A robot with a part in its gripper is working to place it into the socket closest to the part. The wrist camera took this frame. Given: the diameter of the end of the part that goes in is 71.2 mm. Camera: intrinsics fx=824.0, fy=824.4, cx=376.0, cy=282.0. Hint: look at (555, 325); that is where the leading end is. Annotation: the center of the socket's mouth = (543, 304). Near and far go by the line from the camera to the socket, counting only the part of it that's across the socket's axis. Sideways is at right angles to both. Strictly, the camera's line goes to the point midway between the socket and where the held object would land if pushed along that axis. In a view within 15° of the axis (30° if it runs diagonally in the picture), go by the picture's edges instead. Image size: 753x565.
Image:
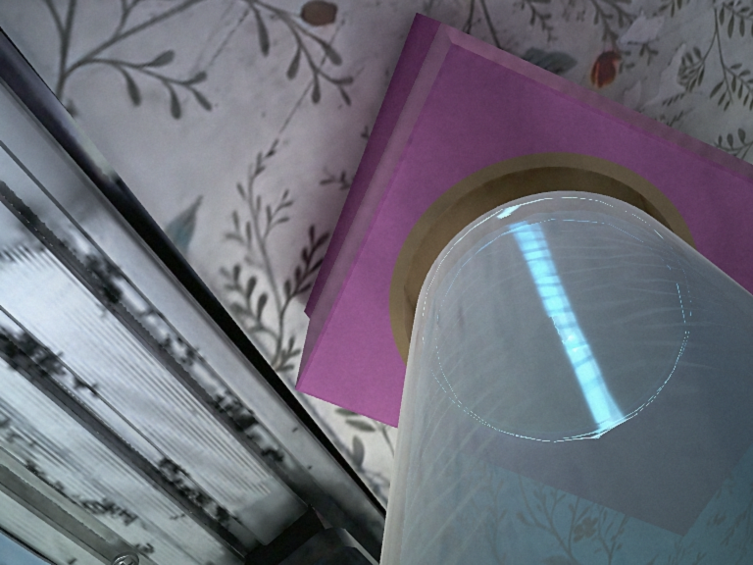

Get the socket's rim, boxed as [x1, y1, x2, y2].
[403, 167, 687, 423]
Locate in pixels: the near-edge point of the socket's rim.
(493, 179)
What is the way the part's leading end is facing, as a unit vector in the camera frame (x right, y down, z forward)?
[0.03, -0.38, 0.92]
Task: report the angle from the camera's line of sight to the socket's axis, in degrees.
26.8
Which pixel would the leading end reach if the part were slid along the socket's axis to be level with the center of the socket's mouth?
(541, 291)
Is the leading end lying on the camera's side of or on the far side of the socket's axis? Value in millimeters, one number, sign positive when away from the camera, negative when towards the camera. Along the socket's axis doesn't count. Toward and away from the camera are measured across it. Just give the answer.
-3.5
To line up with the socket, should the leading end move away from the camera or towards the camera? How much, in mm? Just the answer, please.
3.5 mm away
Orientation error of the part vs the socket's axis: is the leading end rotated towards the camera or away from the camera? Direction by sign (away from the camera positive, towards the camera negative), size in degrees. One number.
1.2
